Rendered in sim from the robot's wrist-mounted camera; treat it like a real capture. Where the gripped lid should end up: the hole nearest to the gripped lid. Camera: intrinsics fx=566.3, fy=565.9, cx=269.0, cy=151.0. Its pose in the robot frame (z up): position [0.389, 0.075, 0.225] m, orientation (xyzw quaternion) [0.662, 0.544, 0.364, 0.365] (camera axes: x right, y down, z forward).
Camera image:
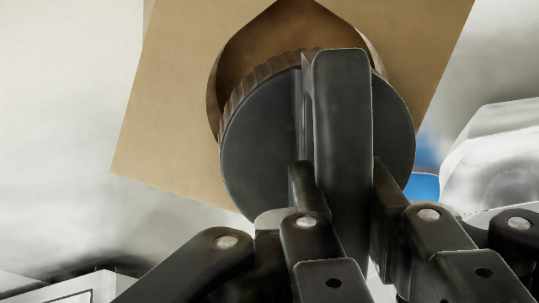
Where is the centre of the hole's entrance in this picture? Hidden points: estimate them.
(297, 102)
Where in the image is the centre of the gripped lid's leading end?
(309, 137)
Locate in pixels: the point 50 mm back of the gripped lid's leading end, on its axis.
(336, 199)
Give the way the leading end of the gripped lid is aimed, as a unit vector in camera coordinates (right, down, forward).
[-0.09, -0.39, 0.92]
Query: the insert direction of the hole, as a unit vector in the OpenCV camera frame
[0.02, -0.31, 0.95]
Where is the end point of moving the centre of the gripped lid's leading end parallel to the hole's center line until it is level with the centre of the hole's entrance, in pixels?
(308, 128)
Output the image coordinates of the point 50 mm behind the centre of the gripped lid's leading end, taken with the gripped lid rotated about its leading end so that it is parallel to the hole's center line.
(317, 185)
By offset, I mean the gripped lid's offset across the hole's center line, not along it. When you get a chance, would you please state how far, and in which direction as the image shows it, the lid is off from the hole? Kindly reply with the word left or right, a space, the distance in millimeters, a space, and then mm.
right 4.7 mm
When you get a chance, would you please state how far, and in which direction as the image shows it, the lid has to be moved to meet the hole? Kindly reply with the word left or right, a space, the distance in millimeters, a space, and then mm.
left 4.7 mm
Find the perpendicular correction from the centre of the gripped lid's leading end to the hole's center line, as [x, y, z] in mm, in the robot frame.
[-8.0, -3.0, -7.7]
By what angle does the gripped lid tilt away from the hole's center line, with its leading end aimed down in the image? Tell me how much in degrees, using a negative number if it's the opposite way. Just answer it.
-5
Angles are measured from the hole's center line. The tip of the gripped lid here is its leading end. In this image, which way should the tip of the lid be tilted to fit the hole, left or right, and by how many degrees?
Right, 7 degrees
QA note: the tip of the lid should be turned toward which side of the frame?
Right
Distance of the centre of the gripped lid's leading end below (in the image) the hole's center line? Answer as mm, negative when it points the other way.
10.5
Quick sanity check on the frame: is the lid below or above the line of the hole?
Below
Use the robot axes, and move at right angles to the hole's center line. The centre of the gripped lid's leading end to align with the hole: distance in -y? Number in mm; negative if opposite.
3.0
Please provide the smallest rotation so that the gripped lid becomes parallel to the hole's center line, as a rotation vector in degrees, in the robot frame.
[4, -6, 4]
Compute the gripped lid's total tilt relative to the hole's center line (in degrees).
8°
